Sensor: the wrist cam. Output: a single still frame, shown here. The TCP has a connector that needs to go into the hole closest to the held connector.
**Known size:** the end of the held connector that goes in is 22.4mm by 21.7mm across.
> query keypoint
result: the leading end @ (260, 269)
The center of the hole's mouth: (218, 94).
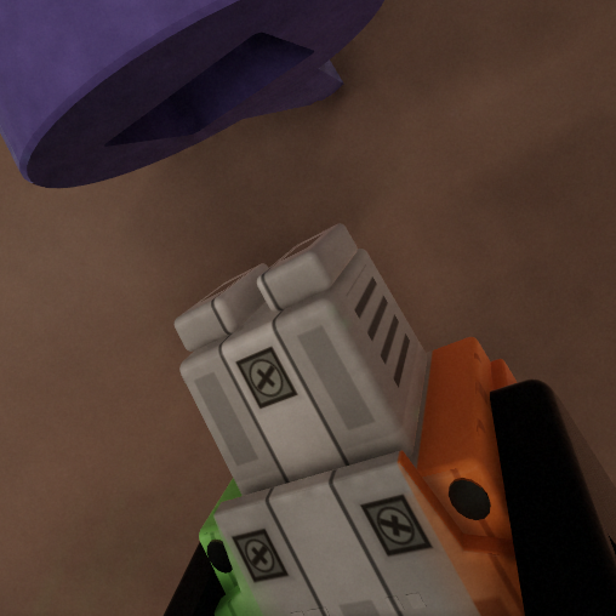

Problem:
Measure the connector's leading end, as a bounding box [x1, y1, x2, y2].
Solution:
[168, 219, 343, 322]
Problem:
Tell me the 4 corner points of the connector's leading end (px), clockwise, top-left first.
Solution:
(168, 322), (224, 282), (343, 219), (311, 250)
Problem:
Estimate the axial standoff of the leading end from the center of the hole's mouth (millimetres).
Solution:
22 mm
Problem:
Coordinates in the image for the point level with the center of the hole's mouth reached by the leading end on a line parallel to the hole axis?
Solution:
(181, 126)
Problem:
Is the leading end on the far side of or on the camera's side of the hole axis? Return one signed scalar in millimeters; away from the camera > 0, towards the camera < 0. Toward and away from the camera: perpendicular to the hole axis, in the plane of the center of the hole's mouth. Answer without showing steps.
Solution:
6
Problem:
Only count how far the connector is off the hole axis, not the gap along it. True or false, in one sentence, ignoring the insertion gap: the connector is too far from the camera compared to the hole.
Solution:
True, it is too far from the camera.
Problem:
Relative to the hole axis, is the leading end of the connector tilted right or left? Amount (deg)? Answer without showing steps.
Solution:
0°
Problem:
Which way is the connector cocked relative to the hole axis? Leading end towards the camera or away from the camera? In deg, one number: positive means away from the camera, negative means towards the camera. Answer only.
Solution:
1
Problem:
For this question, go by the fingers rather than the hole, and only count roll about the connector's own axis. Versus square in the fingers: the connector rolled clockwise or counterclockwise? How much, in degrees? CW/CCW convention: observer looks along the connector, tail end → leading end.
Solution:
0°
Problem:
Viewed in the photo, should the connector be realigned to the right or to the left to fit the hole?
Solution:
Right
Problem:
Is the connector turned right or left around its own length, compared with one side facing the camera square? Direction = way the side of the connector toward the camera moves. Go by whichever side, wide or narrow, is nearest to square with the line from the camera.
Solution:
left
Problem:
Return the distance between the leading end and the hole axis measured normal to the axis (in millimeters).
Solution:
9 mm
